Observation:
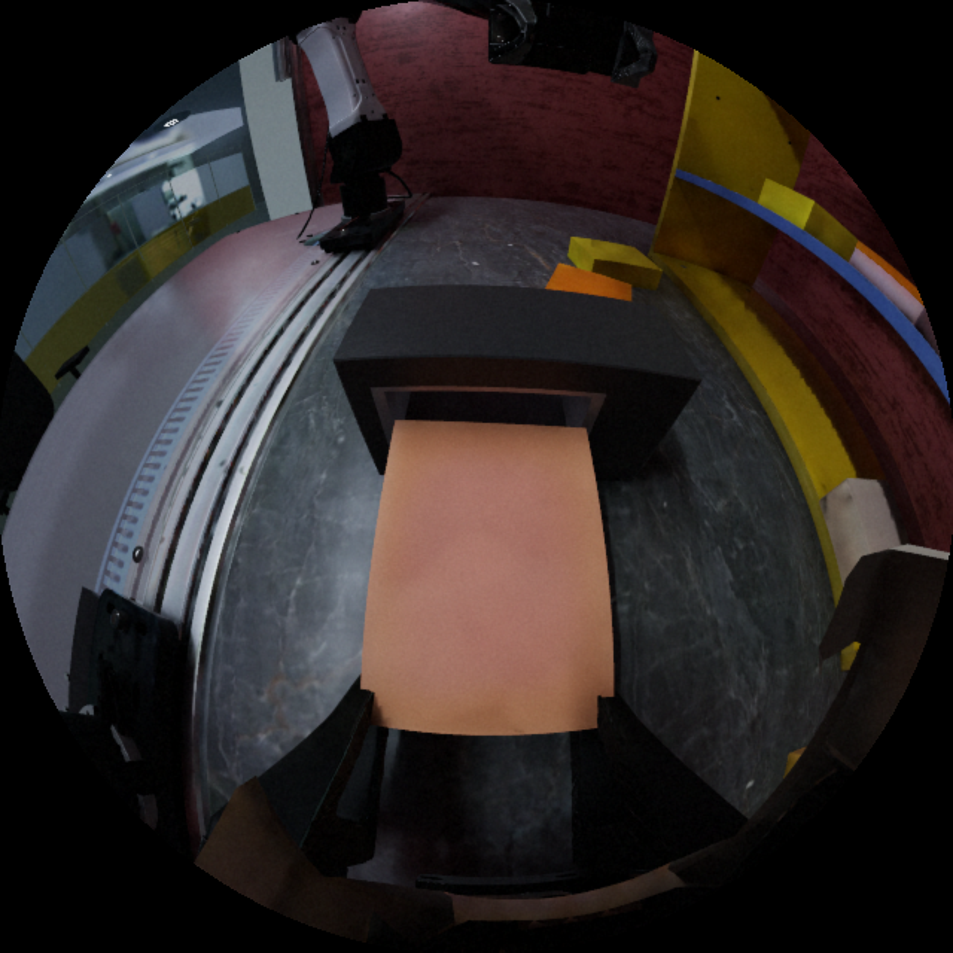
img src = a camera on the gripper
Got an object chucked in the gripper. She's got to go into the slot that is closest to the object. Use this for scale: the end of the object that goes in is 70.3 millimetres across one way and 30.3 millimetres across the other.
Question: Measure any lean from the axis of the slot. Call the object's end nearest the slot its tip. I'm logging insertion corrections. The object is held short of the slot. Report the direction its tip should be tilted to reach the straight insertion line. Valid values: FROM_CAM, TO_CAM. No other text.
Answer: FROM_CAM
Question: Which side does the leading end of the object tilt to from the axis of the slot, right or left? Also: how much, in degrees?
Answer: 0°
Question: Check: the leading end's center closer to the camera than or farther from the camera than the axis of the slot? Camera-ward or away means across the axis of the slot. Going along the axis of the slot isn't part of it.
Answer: farther
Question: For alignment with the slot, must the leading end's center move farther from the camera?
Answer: no
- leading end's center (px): (489, 445)
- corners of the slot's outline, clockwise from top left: (383, 390), (592, 397), (571, 451), (399, 446)
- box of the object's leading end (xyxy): [394, 419, 585, 468]
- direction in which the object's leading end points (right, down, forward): [0.03, -0.88, 0.48]
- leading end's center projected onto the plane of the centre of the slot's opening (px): (489, 438)
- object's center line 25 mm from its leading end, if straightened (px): (489, 502)
